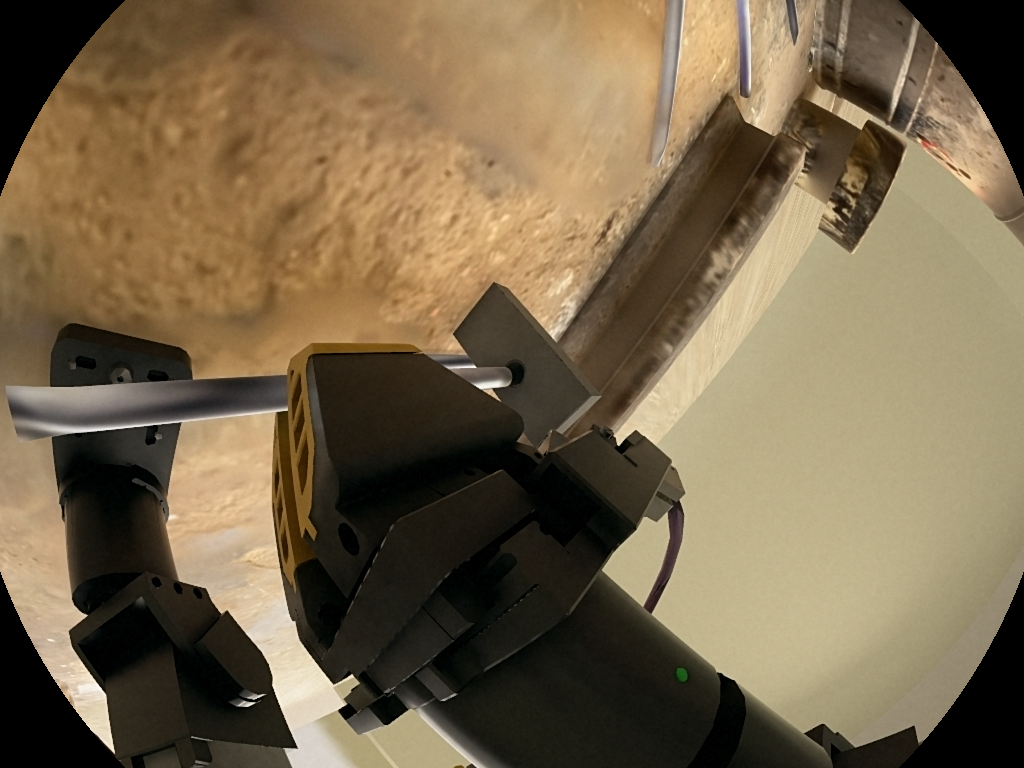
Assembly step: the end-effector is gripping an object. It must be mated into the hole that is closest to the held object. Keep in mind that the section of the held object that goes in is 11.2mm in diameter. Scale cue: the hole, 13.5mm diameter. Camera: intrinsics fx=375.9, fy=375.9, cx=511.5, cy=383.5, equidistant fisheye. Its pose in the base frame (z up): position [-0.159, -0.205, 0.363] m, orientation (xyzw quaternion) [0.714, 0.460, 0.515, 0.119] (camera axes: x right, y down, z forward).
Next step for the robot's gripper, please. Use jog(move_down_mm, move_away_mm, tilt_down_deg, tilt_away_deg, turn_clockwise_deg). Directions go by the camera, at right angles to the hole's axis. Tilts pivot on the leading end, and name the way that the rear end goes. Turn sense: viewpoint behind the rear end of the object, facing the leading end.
jog(-2.4, -0.2, -5, 2, 0)
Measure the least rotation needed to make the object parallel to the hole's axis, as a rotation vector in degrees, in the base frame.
[3, -4, -2]
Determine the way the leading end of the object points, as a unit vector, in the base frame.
[0.71, 0.69, -0.08]
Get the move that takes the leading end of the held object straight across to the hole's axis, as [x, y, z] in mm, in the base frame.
[-1.4, 1.6, -1.2]
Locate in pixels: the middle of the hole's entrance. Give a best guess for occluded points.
(514, 373)
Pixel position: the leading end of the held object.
(503, 376)
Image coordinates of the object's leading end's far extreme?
(495, 376)
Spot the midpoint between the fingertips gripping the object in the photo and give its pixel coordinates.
(303, 380)
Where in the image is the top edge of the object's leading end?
(504, 366)
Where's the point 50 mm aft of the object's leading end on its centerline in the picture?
(444, 380)
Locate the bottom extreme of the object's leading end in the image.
(503, 386)
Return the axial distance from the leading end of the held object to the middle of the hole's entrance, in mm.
10.4 mm
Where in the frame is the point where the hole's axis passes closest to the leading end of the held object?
(504, 372)
